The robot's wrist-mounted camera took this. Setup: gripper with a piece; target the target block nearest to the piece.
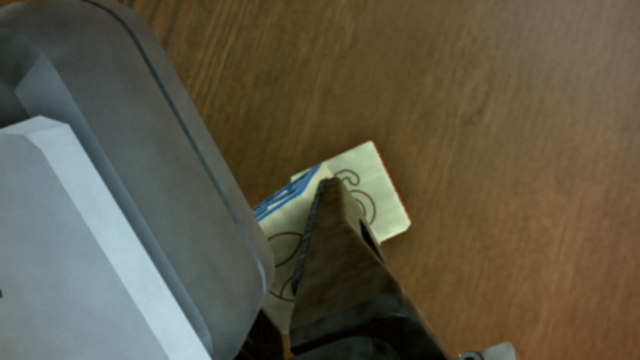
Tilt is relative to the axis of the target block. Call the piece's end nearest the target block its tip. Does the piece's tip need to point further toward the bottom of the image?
Yes
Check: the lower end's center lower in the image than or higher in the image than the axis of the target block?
lower
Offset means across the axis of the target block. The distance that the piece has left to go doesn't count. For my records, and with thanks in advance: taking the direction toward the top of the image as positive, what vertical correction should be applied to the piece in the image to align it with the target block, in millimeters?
+9 mm
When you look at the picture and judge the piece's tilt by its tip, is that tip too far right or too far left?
The tip is too far right.
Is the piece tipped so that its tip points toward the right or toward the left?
Its tip points toward the right.
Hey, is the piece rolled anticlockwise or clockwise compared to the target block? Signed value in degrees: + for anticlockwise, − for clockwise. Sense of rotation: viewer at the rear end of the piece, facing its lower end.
9
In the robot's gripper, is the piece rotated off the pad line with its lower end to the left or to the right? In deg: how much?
0 degrees
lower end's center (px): (313, 226)
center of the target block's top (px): (349, 200)
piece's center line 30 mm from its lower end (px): (292, 267)
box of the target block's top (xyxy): [287, 138, 412, 263]
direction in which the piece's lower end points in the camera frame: [0.17, -0.28, 0.95]
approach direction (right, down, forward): [0.10, 0.13, 0.99]
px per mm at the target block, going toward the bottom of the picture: 3.1
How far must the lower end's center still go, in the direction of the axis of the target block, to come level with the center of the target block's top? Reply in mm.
Hard to tell from nearly end-on: roughly 1 to 22 mm. A side view would settle it.
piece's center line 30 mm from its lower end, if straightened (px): (300, 220)
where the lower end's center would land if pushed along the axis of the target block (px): (316, 228)
